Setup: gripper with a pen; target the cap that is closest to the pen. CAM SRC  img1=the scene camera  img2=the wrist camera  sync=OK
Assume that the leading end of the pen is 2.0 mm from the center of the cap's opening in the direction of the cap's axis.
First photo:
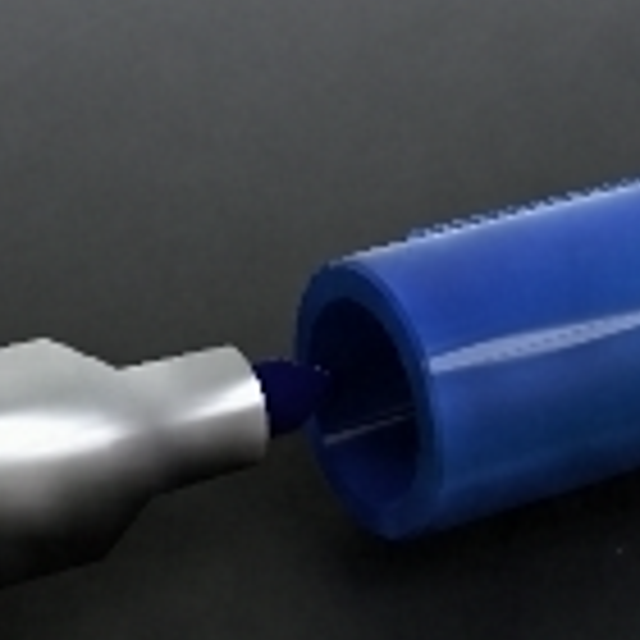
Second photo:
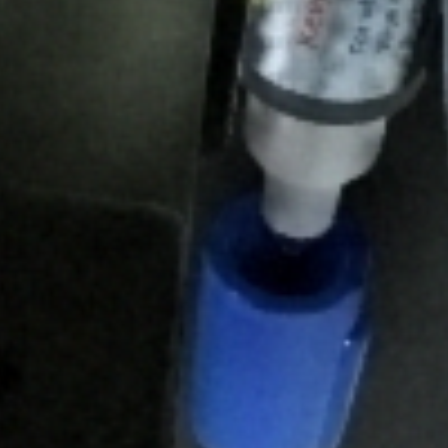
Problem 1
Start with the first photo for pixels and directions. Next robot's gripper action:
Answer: It's lined up and straight, so push it straight in.
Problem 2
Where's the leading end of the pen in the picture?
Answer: (332, 382)
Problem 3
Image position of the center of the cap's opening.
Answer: (361, 404)
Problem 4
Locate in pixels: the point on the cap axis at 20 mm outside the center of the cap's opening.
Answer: (62, 489)
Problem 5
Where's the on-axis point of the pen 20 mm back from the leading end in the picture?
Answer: (25, 462)
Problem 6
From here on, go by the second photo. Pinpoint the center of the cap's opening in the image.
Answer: (287, 247)
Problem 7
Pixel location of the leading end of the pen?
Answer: (290, 250)
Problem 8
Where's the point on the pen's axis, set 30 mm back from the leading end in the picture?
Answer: (330, 35)
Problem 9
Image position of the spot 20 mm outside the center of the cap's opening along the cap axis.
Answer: (310, 113)
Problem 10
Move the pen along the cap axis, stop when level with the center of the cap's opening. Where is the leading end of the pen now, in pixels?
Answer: (288, 262)
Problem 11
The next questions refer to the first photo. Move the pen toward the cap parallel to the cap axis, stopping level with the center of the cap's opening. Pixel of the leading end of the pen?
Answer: (360, 374)
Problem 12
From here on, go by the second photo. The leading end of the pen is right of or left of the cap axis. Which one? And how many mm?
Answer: right, 0.3 mm
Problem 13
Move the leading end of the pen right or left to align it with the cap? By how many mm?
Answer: left, 0.3 mm
